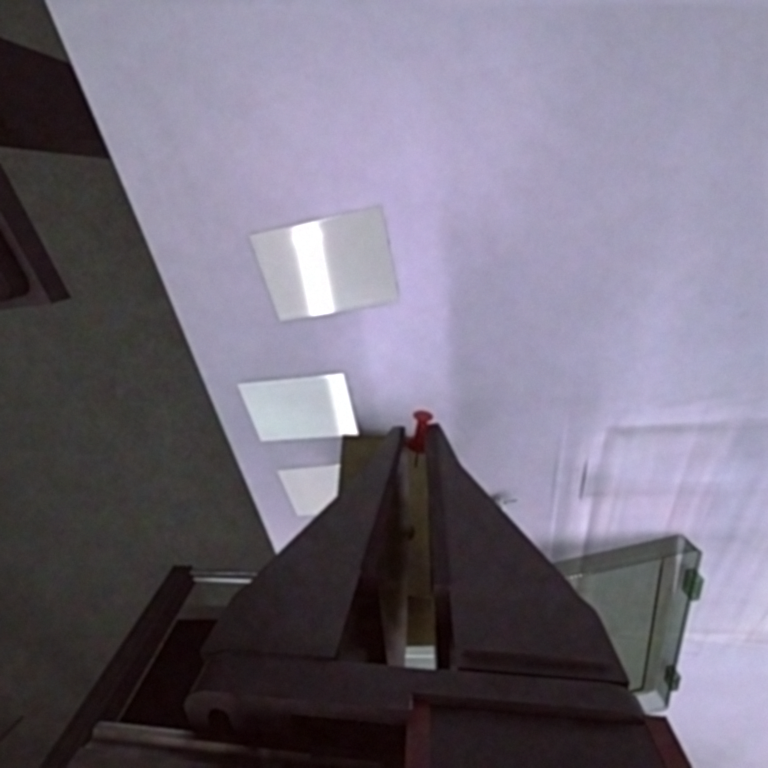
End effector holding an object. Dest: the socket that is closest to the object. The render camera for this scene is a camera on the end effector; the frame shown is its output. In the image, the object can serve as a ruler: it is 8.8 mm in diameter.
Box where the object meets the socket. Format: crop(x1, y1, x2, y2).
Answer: crop(310, 380, 540, 610)
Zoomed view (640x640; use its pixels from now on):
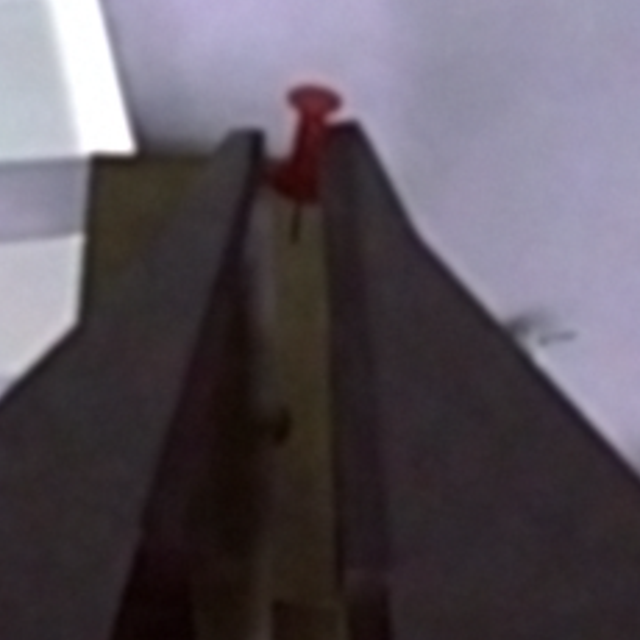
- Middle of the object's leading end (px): (293, 247)
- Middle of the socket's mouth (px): (254, 419)
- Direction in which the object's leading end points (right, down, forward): [-0.08, 0.91, 0.40]
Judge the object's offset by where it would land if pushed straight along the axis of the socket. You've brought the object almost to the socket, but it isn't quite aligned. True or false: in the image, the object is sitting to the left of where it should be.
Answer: False
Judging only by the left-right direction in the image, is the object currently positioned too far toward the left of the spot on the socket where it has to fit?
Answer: No
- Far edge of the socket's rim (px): (258, 388)
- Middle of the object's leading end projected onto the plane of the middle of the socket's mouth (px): (266, 430)
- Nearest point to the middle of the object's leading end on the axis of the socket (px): (279, 236)
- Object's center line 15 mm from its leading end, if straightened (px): (307, 153)
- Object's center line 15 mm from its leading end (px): (307, 147)
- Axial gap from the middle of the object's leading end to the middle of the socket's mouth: 0.0347 m
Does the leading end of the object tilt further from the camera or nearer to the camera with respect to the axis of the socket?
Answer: Nearer
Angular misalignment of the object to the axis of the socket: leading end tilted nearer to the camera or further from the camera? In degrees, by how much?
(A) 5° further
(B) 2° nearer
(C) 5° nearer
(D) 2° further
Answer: C
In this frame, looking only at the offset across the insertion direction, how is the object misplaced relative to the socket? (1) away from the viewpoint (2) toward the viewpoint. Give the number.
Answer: 2
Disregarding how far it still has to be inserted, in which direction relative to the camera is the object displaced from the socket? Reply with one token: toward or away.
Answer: toward
